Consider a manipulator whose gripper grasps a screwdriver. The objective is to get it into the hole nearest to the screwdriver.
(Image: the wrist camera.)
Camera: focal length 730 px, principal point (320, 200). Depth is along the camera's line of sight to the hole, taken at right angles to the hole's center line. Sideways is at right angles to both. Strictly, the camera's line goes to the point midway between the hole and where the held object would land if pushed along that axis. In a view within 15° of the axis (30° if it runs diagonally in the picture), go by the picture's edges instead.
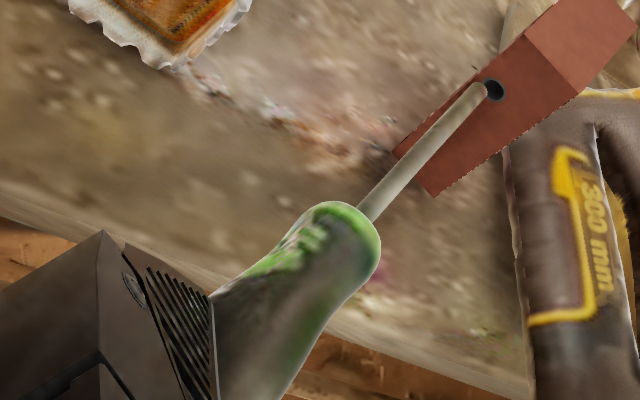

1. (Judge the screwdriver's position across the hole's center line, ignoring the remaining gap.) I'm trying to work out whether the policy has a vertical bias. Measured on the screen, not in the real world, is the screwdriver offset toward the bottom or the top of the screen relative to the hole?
Top
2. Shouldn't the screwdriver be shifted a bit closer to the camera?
Yes
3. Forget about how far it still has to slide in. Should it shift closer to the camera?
Yes
